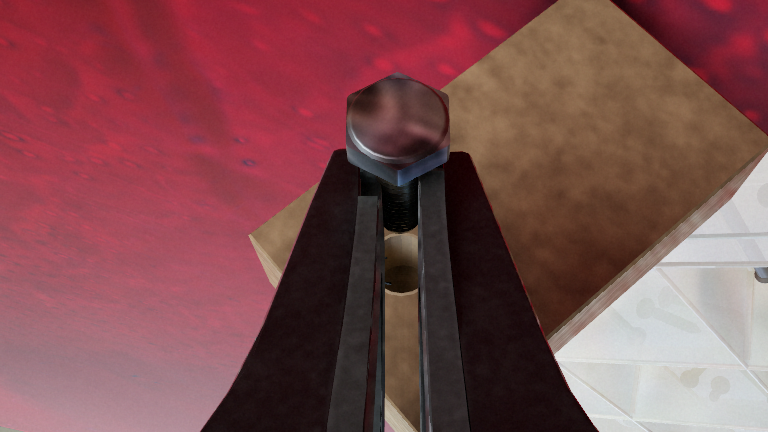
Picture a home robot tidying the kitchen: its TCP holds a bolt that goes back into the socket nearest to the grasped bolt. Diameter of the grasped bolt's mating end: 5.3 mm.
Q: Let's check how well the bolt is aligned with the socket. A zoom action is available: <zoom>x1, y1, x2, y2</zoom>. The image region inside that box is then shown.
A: <zoom>230, 50, 560, 380</zoom>
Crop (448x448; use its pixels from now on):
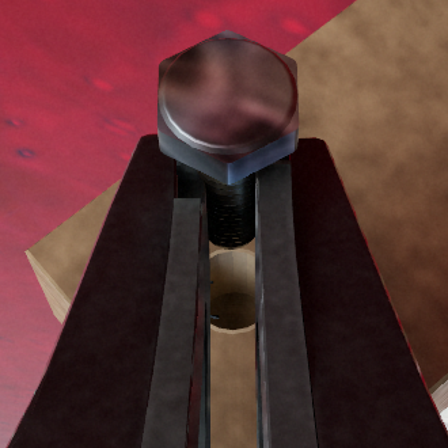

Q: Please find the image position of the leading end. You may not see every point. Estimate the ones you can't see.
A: (230, 227)

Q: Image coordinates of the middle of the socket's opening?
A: (232, 290)

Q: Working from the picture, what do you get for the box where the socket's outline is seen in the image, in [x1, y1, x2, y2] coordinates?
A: [191, 251, 274, 329]

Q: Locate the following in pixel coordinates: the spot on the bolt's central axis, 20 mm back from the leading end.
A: (227, 94)

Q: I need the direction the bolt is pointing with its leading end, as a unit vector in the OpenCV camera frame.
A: [0.02, 0.46, 0.89]

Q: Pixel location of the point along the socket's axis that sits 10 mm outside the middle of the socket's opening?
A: (230, 253)

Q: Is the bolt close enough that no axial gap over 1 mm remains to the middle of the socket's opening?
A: No

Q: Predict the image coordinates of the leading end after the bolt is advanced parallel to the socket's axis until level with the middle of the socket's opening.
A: (234, 313)

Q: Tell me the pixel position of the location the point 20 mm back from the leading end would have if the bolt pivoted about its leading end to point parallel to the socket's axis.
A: (224, 113)

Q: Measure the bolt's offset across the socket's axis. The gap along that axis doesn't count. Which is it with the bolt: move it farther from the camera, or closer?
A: Move it farther from the camera, 2.5 mm.

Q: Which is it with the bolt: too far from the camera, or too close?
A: Too close to the camera, 2.5 mm.

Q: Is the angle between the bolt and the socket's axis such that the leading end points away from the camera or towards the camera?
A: Towards

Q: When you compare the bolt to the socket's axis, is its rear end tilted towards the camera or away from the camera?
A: Away

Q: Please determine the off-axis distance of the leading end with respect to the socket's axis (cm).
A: 0.25 cm
